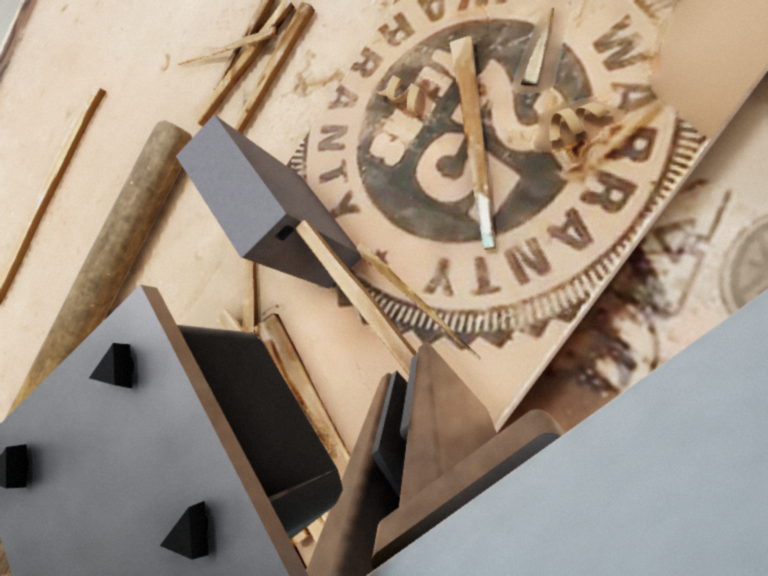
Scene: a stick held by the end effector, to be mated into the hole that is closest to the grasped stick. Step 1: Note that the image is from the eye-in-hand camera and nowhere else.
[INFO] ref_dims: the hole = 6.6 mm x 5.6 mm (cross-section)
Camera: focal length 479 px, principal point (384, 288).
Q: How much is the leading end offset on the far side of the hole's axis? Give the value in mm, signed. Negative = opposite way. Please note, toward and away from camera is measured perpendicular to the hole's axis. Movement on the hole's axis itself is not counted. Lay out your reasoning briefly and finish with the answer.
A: Leading end at (302, 225), hole at (284, 232)
Gap along the axis ≈ 2.3 mm
Pushed straight in, it lands at (299, 220)
Its miss has a component of 1.9 px toward the camera
Scale that way ≈ 1.65 px/mm
Offset = 1.9 / 1.65 = 1.2 mm
Answer: -1.2
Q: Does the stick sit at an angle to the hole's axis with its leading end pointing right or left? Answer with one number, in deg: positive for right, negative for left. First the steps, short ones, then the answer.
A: Leading end at (302, 225)
50 mm back along its center line: (390, 335)
If it were straight, that would be at (382, 333)
The difference has a component of 6.4 px right
At about 3.1 px/mm, that's 6.4 / 3.1 = 2.1 mm
Its tail end leans asin(2.1 / 50) = 2° that way, so its leading end points left
Answer: -2
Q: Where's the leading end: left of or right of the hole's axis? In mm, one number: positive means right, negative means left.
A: 6.7
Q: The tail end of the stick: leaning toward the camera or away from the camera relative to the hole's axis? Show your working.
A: If it were straight, the stick would be seen about 56° from end-on
It's seen about 67° from end-on
Its tail end leans 67 - 56 = 11° away from the camera, so its leading end points toward the camera
Answer: away
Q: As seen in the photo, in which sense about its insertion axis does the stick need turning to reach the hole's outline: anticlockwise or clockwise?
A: clockwise
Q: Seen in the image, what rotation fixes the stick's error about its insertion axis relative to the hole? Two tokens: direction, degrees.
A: clockwise 9
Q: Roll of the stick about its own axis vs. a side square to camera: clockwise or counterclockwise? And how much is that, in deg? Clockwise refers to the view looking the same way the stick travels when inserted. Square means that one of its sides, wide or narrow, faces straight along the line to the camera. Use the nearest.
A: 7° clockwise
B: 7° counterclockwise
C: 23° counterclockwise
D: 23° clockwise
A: C
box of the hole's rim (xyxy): [275, 225, 294, 240]
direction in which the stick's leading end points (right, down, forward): [-0.62, -0.76, 0.19]
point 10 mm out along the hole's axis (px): (298, 252)
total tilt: 12°
